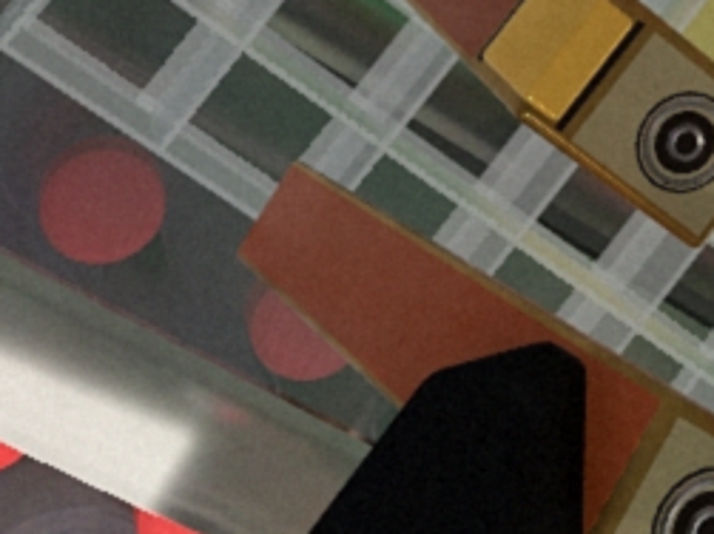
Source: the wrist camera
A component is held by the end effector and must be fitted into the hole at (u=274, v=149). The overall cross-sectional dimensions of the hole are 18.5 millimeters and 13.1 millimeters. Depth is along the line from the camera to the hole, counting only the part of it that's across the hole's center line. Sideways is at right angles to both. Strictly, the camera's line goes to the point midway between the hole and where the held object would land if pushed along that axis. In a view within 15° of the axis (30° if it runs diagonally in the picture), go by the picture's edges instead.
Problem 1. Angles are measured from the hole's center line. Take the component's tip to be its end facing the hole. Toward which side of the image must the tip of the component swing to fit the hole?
Right

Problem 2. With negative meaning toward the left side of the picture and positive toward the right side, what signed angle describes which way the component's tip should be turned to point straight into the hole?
+10°

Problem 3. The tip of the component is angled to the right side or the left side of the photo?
It is angled to the left side.

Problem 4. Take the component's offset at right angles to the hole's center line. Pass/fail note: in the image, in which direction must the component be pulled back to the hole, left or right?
Left

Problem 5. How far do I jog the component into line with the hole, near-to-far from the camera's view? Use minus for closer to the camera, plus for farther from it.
-8.3 mm

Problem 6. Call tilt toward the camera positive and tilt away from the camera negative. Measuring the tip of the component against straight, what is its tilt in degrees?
-5°

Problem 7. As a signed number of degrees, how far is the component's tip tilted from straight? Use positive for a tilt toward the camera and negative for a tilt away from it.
-5°

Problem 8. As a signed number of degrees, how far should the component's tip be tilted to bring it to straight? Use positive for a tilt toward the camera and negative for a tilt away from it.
+5°

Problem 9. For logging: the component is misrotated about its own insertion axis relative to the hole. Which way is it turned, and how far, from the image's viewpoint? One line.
counterclockwise 3 degrees

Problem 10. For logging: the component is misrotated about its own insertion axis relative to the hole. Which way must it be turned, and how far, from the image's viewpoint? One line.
clockwise 3 degrees

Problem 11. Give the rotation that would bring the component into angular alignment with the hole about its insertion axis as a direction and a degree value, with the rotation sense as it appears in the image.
clockwise 3 deg
